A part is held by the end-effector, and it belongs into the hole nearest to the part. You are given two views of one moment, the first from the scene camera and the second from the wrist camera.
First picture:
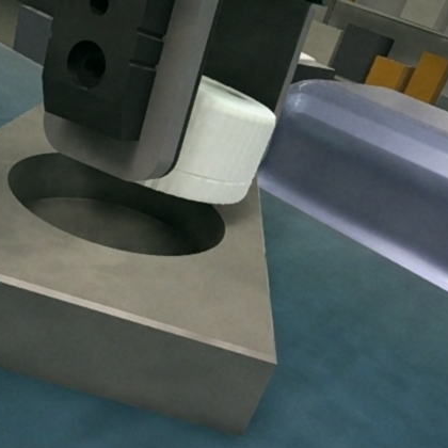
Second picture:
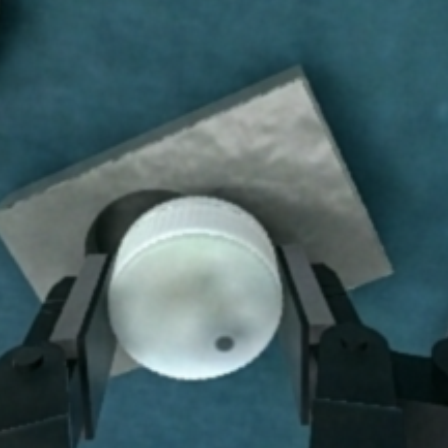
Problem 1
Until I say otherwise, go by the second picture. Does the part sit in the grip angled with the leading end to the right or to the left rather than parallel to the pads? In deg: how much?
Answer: Right, 1°

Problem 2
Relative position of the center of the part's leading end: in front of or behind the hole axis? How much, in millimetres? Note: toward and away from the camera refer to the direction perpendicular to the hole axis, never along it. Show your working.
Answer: The second picture: leading end at (196, 266), hole at (160, 259)
The first picture: leading end at (152, 159), hole at (122, 197)
Let g be the gap along the axis, d the offset away from the second picture's camera, and s the offset to the right in the second picture
s ≈ 9.9 mm
In the second picture it looks -1.1 mm out along the axis: 0.55 g + 0.84 d - 0.05 s = -1.1
In the first picture it looks 9.3 mm out along the axis: 0.92 g - 0.27 d + 0.27 s = 9.3
Solving: g = 5.9 mm, d = -4.6 mm
=> In front, 4.6 mm

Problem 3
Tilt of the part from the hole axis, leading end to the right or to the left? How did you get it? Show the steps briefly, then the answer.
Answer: Leading end at (196, 266)
10 mm back along its center line: (196, 289)
If it were straight, that would be at (192, 289)
The difference has a component of 4.1 px to the right
At about 4.13 px/mm, that's 4.1 / 4.13 = 1.0 mm
Its tail end leans asin(1.0 / 10) = 6° that way, so its leading end points to the left
=> Left
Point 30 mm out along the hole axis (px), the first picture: (165, 38)
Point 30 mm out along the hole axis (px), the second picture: (136, 334)
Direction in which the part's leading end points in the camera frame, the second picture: [-0.05, -0.28, 0.96]
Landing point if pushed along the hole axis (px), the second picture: (198, 254)
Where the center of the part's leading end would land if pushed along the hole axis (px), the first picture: (144, 184)

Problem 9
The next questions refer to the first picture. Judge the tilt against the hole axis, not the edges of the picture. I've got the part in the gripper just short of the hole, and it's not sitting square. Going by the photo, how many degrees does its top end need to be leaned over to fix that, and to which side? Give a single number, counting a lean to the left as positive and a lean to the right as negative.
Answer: 4°

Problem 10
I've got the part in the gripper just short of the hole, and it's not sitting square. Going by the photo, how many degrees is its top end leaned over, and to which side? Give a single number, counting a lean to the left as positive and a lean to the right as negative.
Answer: -4°
